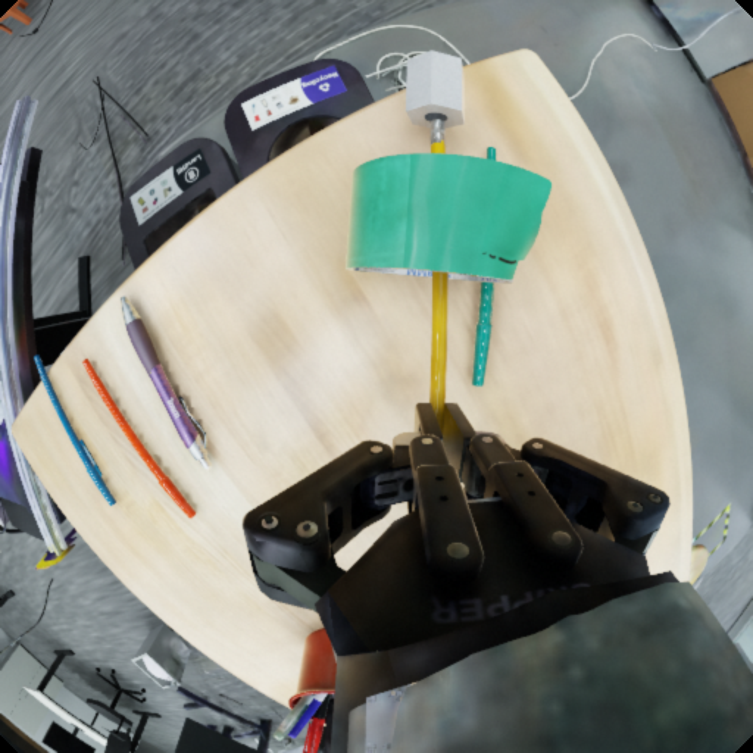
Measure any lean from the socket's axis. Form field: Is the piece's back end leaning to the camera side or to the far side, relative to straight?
The back end leans 8° to the camera side.
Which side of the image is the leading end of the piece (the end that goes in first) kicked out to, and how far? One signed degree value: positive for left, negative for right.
3°
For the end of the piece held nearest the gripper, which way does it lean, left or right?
right
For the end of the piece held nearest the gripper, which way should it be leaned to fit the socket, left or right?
left
